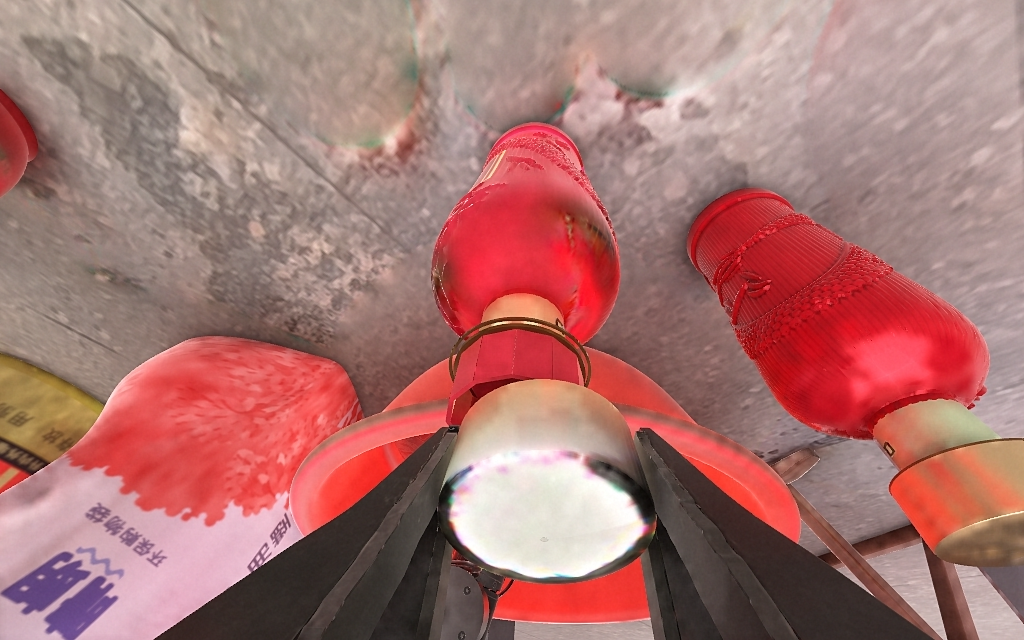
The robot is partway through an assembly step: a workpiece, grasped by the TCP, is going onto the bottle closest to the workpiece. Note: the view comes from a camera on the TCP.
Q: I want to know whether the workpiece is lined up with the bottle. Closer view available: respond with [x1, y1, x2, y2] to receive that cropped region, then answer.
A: [460, 290, 790, 620]
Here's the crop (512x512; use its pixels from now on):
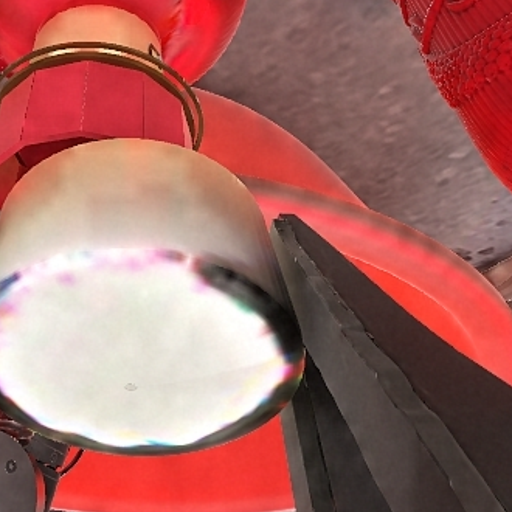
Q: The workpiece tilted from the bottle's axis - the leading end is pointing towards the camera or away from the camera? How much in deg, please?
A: Away, 10°
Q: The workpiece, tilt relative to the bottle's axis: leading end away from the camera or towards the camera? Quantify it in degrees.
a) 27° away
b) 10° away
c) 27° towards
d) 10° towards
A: b
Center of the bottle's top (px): (86, 208)
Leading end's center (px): (129, 242)
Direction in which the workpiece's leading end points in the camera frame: [0.08, -0.47, 0.88]
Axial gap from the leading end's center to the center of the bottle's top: 6 mm
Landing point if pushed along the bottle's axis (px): (129, 210)
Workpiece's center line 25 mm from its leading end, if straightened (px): (129, 404)
